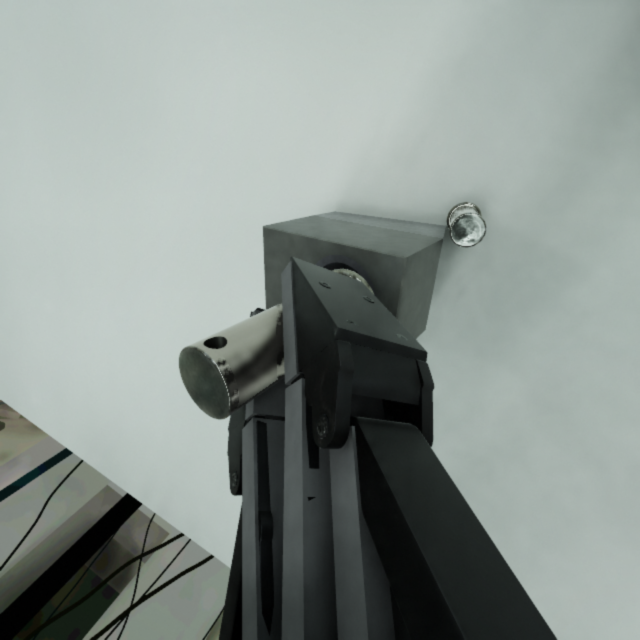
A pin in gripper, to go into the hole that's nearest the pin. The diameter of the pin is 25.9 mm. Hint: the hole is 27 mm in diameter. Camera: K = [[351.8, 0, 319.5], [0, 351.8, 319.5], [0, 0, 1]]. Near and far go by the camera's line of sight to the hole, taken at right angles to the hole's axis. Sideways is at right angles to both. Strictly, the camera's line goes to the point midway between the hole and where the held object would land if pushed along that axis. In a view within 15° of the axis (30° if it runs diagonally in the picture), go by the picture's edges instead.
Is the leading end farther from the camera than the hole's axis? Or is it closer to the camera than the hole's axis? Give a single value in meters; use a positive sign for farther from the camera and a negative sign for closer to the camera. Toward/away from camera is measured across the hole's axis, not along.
-0.010
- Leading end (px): (347, 301)
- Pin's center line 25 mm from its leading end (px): (305, 325)
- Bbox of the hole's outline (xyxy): [314, 262, 369, 325]
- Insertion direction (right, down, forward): [0.59, -0.34, 0.73]
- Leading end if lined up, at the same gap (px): (325, 302)
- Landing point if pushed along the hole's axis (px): (361, 293)
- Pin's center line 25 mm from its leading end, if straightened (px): (305, 325)
